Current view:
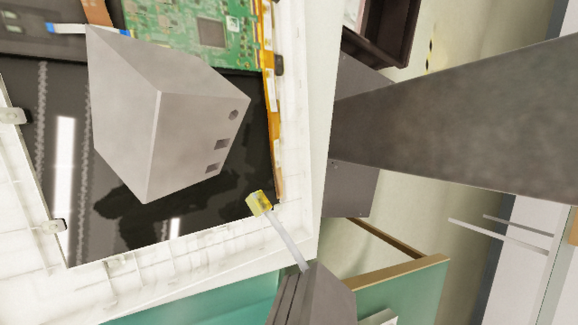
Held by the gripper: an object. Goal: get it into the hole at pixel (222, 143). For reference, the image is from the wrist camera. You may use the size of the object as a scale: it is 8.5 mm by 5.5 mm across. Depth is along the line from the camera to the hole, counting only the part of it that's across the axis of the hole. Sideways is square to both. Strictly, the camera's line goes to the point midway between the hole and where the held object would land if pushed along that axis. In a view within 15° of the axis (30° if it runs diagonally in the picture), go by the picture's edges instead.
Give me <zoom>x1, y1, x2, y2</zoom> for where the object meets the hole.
<zoom>150, 100, 310, 260</zoom>
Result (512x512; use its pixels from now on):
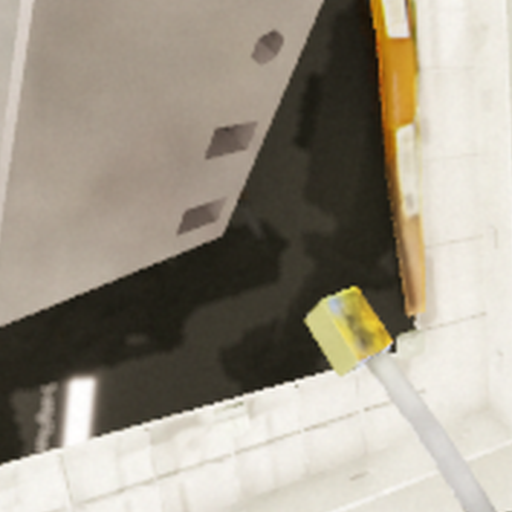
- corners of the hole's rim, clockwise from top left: (215, 128), (259, 120), (247, 149), (203, 160)
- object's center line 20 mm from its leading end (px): (397, 407)
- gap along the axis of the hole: 32 mm
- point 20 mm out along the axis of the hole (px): (312, 212)
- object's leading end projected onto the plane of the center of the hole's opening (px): (199, 177)
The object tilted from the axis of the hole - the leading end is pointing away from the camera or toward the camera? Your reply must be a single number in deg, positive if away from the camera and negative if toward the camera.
1
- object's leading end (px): (330, 300)
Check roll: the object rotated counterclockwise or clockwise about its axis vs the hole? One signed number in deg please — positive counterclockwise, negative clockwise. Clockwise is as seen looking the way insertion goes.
-1
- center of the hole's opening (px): (232, 139)
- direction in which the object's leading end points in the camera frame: [-0.57, -0.78, 0.25]
